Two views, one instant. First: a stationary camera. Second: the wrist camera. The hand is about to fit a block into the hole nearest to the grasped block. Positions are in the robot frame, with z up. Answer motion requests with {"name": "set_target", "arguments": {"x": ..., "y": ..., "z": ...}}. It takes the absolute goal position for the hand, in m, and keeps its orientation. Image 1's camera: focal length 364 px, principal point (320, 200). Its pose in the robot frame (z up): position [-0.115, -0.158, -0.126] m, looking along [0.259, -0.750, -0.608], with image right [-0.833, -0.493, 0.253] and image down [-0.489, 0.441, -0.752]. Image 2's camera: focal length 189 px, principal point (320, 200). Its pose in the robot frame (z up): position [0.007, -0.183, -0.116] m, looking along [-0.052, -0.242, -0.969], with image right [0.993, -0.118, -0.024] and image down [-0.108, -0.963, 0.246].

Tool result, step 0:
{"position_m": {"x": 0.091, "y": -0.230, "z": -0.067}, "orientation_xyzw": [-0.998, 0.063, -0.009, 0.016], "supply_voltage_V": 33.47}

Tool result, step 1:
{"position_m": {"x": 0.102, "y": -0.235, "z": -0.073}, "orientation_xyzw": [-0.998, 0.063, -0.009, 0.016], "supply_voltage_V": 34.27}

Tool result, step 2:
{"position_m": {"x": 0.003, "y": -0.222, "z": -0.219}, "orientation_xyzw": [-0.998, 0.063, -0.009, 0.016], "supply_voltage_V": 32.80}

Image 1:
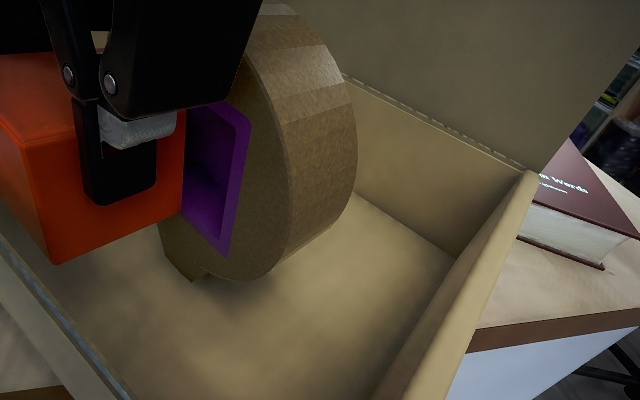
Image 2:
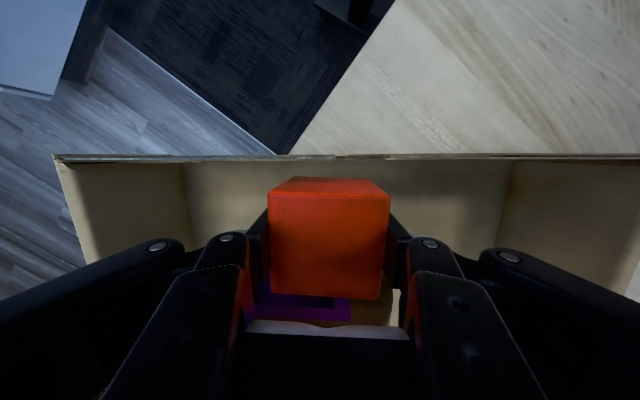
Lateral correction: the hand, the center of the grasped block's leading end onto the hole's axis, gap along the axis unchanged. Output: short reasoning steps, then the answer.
Now at {"x": 0.003, "y": -0.222, "z": -0.219}
Move by {"x": -0.022, "y": 0.003, "z": 0.002}
x: 0.003 - 0.022 = -0.019
y: -0.222 + 0.003 = -0.219
z: -0.219 + 0.002 = -0.217
Final answer: {"name": "set_target", "arguments": {"x": -0.019, "y": -0.219, "z": -0.217}}

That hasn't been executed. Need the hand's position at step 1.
{"x": 0.102, "y": -0.235, "z": -0.073}

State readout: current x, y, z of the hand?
{"x": 0.003, "y": -0.222, "z": -0.219}
